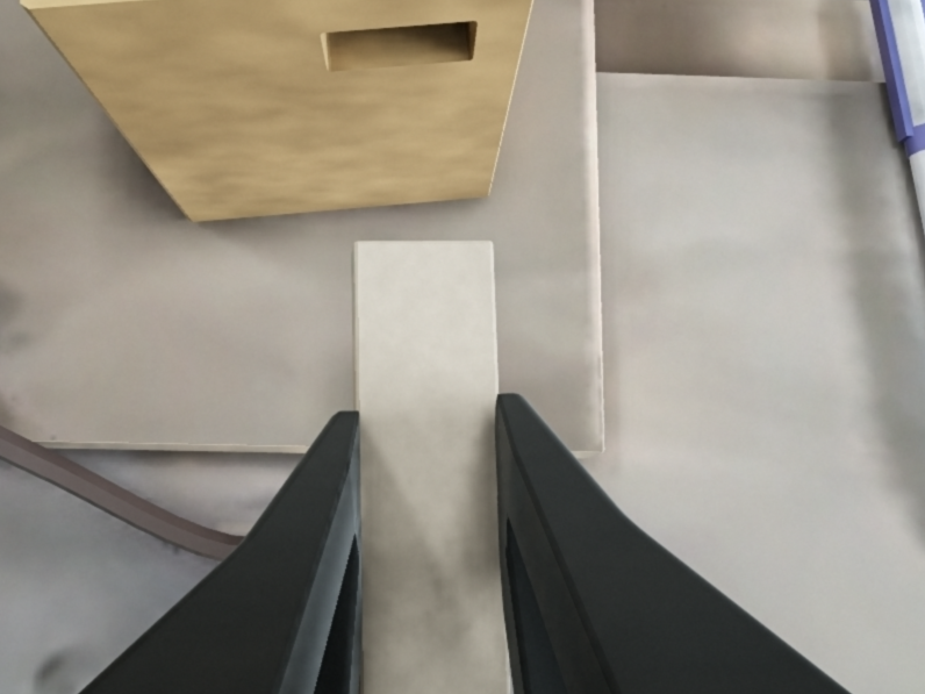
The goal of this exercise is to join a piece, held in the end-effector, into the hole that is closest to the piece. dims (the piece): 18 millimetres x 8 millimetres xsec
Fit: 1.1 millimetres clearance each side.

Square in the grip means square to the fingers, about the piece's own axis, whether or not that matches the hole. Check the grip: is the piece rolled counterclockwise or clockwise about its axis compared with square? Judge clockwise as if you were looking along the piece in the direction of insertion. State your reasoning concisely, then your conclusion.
Across its leading end, its midline runs from [352, 245] to [487, 245]
Square in the fingers, that would run from [352, 247] to [488, 243]
So it's rolled about 7° clockwise
So: Clockwise

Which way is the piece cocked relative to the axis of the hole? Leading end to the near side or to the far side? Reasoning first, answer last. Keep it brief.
If it were straight, the piece would be seen about 73° from end-on
It's seen about 80° from end-on
Its tail end leans 80 - 73 = 7° to the far side, so its leading end points to the near side
So: Near side

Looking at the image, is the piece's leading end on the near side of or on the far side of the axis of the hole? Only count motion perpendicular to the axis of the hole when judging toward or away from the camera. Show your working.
Leading end at [420, 245], hole at [399, 47]
Gap along the axis ≈ 25.5 mm
Pushed straight in, it lands at [403, 72]
Its miss has a component of 25.1 px to the far side
Scale that way ≈ 3.67 px/mm
Offset = 25.1 / 3.67 = 6.8 mm
So: Far side

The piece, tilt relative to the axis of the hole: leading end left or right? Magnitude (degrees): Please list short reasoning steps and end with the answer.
Leading end at [420, 245]
50 mm back along its center line: [430, 645]
If it were straight, that would be at [459, 654]
The difference has a component of 29.0 px left
At about 8.35 px/mm, that's 29.0 / 8.35 = 3.5 mm
Its tail end leans asin(3.5 / 50) = 4° that way, so its leading end points right
So: 4° right

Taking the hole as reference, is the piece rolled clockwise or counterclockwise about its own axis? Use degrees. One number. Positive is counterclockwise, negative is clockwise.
-6

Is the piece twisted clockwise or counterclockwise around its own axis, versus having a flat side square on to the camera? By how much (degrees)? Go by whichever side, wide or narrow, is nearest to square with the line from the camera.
7° clockwise
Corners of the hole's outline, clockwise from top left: [319, 33], [477, 20], [472, 60], [327, 72]
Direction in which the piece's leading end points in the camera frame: [-0.03, -0.99, 0.16]
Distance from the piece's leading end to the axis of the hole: 6.8 mm
